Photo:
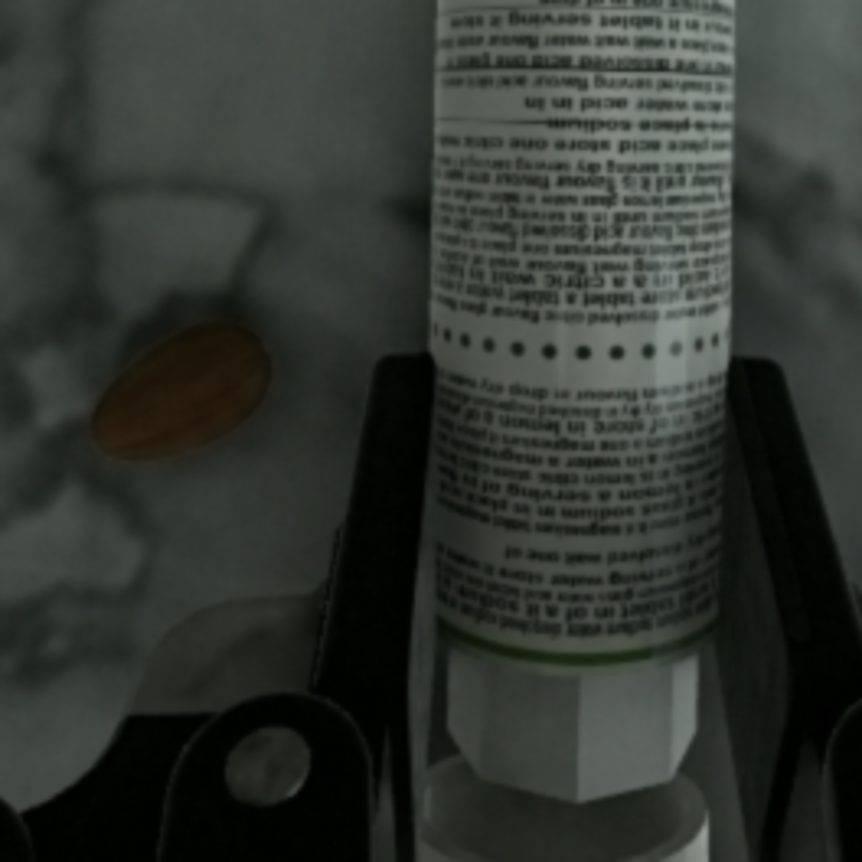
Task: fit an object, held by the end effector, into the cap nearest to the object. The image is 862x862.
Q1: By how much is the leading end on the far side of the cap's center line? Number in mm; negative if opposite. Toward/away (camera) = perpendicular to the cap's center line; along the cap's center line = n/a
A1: 0.3
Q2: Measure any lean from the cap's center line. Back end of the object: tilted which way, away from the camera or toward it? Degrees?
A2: Toward the camera, 7°
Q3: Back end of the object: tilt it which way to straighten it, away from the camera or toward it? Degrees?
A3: Away from the camera, 7°
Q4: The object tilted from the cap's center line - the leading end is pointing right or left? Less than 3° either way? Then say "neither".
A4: neither
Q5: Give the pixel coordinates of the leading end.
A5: (572, 730)
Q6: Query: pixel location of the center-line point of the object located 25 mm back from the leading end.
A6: (577, 467)
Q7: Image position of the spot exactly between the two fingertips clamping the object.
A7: (575, 421)
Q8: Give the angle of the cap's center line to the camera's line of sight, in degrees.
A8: 67
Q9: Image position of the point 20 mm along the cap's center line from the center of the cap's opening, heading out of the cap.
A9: (558, 577)
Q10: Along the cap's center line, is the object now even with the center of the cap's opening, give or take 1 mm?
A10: No
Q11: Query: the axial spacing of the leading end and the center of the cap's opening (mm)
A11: 6.0
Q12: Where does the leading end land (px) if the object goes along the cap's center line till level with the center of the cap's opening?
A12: (571, 798)
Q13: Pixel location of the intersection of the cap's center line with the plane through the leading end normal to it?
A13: (556, 731)
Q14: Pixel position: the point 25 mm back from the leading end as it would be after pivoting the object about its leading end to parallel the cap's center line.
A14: (575, 459)
